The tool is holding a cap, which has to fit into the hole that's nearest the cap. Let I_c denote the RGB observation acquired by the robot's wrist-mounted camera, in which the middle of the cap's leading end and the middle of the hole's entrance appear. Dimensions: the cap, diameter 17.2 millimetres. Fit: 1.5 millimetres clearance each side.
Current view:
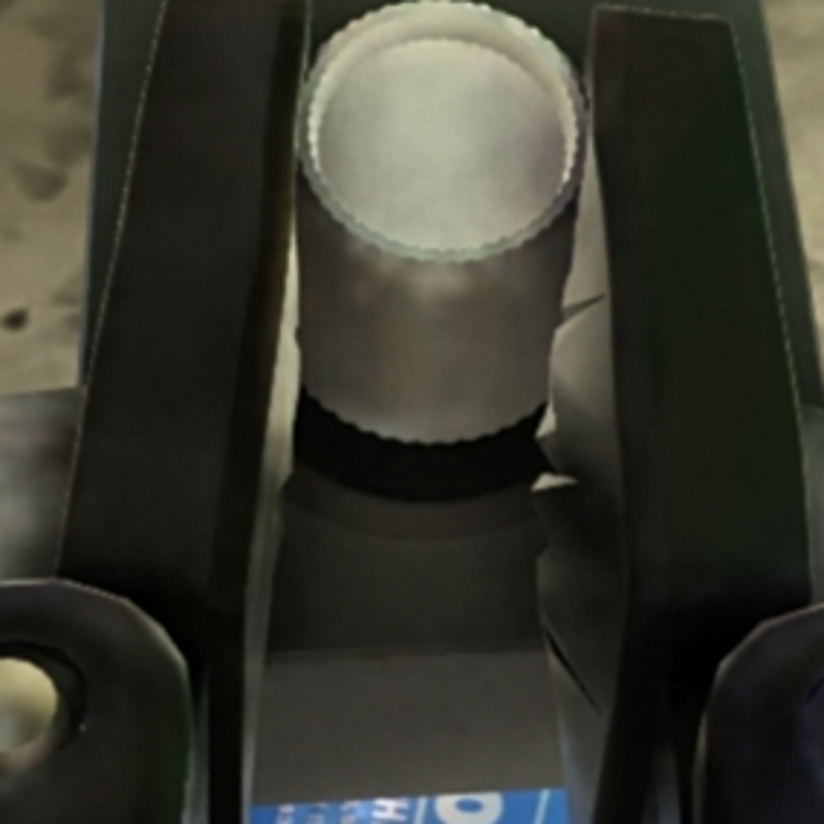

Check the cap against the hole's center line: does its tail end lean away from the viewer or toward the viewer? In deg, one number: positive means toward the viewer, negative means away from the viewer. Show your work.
If it were straight, the cap would be seen about 29° from end-on
It's seen about 26° from end-on
Its tail end leans 29 - 26 = 3° toward the viewer, so its leading end points away from the viewer
=> 3
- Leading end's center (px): [431, 294]
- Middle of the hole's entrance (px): [427, 328]
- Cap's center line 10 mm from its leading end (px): [439, 204]
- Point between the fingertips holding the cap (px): [441, 153]
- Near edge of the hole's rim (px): [414, 505]
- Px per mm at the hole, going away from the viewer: 16.6
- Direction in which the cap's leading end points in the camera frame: [-0.09, 0.59, 0.80]
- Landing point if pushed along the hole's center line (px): [429, 323]
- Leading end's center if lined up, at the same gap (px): [429, 299]
